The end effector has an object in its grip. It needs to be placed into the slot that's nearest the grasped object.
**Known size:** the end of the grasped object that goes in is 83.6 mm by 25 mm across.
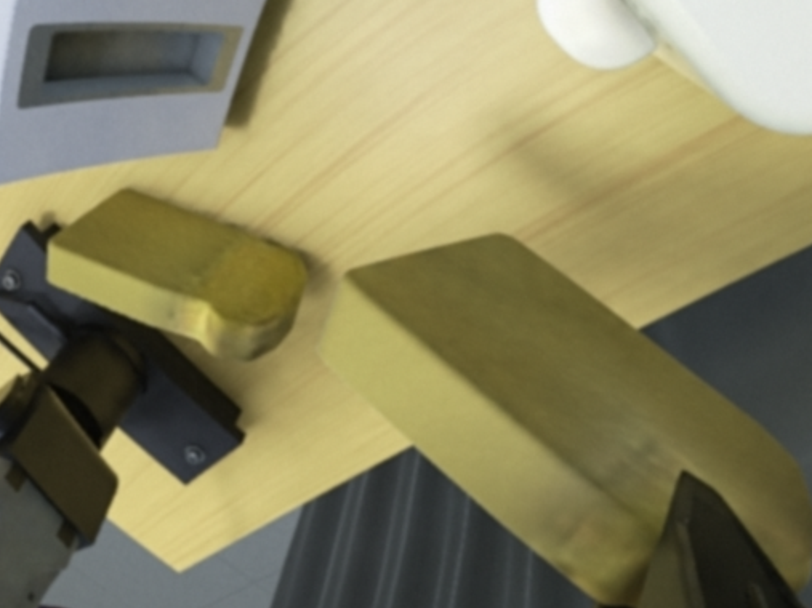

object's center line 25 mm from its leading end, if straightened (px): (479, 326)
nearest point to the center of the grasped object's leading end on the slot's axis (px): (416, 259)
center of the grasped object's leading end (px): (416, 278)
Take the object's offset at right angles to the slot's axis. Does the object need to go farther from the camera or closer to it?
Closer to the camera, by 8.6 mm.
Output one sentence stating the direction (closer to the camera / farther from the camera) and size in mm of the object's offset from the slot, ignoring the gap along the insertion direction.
The object is 8.6 mm farther from the camera.
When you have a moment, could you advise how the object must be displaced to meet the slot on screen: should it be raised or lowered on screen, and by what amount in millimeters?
Raised, 4.4 mm
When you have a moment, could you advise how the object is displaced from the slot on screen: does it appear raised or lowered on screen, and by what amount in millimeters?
Lowered, 4.4 mm
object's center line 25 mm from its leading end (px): (478, 327)
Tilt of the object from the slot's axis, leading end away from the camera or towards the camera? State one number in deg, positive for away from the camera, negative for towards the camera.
1
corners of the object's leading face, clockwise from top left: (339, 268), (499, 229), (470, 287), (312, 345)
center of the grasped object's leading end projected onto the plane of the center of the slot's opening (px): (143, 77)
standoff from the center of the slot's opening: 165.8 mm
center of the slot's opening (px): (137, 60)
